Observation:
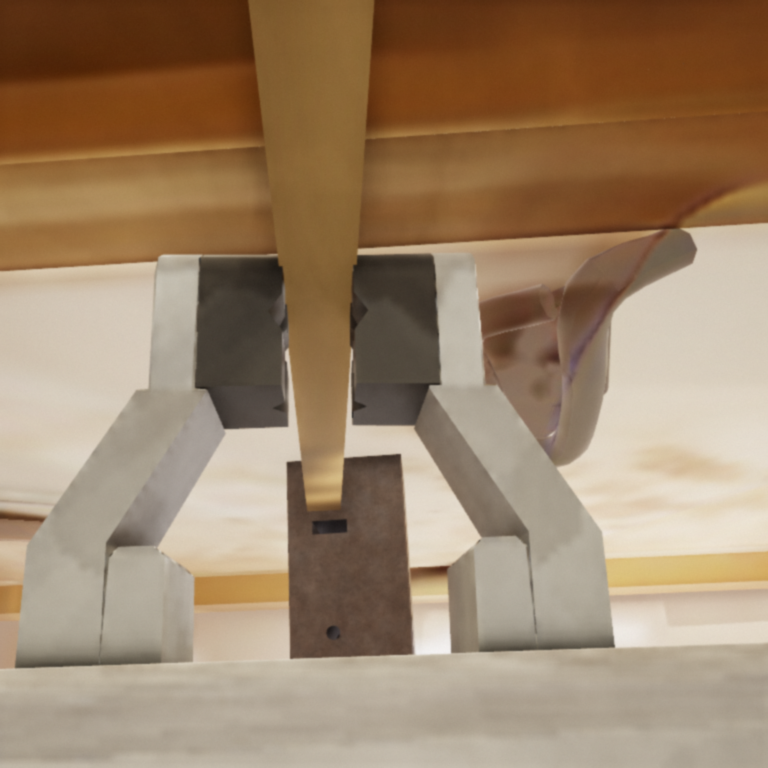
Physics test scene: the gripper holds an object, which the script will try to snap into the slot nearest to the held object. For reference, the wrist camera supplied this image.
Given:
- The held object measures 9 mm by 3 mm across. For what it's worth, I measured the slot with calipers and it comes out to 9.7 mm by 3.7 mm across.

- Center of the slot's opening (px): (329, 526)
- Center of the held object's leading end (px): (323, 505)
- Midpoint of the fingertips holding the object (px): (318, 264)
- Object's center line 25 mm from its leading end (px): (323, 484)
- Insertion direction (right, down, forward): [0.05, 0.34, 0.94]
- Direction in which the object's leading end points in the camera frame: [-0.06, 0.33, 0.94]
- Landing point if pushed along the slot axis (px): (327, 511)
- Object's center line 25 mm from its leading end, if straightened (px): (311, 483)
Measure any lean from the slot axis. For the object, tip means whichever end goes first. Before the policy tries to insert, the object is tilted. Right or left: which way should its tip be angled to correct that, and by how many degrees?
Right, 6 degrees
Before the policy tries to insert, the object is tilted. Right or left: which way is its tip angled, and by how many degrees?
Left, 6 degrees
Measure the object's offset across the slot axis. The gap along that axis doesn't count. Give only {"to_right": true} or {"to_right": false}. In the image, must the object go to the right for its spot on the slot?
{"to_right": true}
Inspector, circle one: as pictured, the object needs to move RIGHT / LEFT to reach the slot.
Right
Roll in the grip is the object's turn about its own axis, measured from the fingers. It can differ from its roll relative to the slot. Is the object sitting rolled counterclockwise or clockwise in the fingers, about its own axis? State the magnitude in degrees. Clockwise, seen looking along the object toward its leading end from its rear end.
1° counterclockwise
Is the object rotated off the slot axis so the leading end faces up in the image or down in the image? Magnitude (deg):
1° up
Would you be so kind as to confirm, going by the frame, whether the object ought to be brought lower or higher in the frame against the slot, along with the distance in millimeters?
Lower, 4.3 mm
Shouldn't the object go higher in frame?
No
